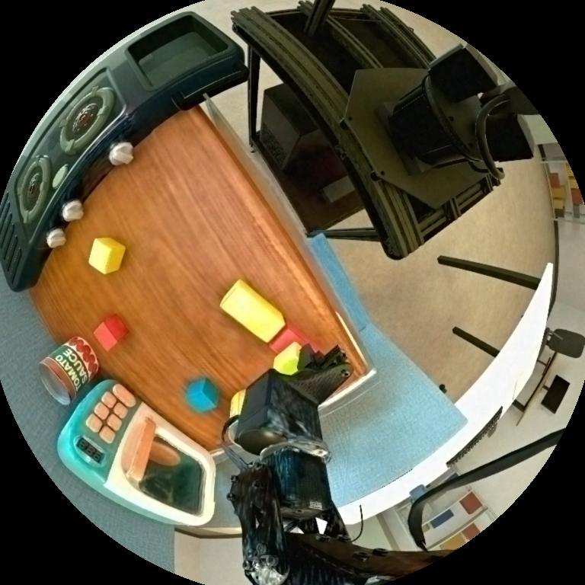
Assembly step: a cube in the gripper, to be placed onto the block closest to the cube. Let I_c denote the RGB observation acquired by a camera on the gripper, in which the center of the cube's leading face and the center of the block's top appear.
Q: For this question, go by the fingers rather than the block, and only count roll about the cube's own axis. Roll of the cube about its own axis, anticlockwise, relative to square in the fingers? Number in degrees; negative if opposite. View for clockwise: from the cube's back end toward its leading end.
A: -1
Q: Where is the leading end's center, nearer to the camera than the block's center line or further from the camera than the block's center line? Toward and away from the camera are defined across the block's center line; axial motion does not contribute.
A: nearer
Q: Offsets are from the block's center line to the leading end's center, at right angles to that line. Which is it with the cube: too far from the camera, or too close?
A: Too close to the camera, 2 mm.
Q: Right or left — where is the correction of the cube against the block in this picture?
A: Right
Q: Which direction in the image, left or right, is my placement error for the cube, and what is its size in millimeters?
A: Left, 7 mm
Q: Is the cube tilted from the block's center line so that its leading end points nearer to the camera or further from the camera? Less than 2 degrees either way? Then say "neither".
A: further
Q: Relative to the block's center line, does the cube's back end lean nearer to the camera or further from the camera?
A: nearer
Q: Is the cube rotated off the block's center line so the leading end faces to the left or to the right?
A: right
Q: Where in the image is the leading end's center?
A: (294, 358)
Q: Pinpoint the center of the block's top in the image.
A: (300, 353)
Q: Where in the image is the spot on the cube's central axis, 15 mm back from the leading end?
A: (294, 366)
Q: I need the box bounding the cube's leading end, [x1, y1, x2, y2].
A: [273, 340, 315, 375]
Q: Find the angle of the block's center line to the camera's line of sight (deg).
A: 34 degrees
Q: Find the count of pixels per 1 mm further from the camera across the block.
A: 0.8
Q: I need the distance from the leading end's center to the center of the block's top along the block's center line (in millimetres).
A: 9 mm
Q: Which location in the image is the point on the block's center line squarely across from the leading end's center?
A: (301, 357)
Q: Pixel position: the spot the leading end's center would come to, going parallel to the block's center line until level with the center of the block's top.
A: (292, 354)
